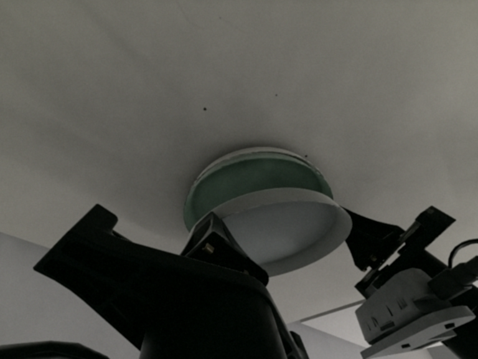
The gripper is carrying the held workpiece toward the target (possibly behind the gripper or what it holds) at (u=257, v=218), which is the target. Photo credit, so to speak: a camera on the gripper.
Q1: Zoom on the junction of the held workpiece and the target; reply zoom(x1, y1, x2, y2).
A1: zoom(180, 100, 430, 350)
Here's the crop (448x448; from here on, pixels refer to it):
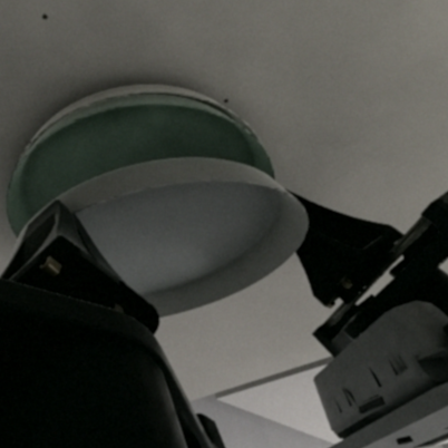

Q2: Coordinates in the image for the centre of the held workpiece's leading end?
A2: (149, 240)

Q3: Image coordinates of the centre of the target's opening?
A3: (139, 212)

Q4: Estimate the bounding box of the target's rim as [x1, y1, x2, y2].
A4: [8, 104, 270, 280]

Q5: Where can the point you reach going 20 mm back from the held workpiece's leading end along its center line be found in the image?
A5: (157, 269)

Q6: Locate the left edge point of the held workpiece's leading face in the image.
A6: (26, 267)

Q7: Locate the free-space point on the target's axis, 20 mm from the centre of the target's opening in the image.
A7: (143, 235)

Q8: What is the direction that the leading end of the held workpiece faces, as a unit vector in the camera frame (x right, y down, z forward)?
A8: [-0.15, -0.72, 0.68]

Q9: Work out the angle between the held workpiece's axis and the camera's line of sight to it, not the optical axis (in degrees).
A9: 64 deg

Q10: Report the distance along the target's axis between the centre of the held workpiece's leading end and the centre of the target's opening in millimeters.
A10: 22.0 mm

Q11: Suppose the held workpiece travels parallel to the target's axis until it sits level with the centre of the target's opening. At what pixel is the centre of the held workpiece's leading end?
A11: (144, 213)

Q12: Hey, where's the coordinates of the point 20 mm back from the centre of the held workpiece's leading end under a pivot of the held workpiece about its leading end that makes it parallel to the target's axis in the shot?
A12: (154, 267)

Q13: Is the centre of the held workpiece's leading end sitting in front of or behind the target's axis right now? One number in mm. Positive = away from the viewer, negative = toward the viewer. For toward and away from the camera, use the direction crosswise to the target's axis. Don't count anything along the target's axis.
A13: 3.0

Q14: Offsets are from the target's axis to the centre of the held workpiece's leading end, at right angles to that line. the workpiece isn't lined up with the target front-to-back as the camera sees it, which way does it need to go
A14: forward, toward the camera

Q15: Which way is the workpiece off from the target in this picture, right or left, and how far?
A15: Right, 3.3 mm

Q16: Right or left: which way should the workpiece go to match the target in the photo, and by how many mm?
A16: Left, 3.3 mm

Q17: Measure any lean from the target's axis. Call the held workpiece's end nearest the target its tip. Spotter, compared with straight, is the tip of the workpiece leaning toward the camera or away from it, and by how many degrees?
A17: Toward the camera, 8°

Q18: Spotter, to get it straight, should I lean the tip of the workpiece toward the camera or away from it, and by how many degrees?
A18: Away from the camera, 8°
